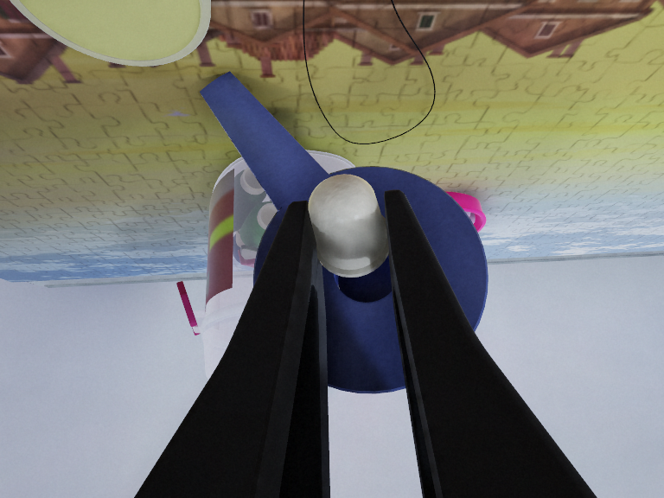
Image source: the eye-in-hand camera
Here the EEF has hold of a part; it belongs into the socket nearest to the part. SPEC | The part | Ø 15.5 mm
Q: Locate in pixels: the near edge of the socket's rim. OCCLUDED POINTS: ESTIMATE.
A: (373, 301)

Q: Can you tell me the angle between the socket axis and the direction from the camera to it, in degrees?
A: 15

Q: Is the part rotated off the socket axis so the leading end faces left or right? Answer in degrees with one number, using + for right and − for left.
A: +1

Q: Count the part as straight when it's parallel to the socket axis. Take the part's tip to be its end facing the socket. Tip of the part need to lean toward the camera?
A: No

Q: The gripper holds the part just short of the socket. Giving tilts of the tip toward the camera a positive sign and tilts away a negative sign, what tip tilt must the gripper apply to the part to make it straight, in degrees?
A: -7°

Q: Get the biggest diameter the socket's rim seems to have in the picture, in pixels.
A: 67

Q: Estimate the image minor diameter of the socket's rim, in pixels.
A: 64

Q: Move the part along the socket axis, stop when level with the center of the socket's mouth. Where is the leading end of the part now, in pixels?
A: (360, 270)

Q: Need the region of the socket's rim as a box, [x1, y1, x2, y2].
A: [333, 238, 399, 302]

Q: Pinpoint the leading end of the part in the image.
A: (352, 241)

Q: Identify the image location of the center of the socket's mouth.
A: (366, 269)

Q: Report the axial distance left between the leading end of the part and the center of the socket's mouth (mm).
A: 23.4

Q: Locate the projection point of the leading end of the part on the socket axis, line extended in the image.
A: (360, 239)

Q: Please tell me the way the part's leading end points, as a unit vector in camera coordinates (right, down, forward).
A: [0.17, 0.41, 0.90]

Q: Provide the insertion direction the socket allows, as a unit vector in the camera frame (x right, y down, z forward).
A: [0.13, 0.30, 0.94]

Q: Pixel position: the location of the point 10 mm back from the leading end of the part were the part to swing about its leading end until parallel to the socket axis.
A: (348, 223)
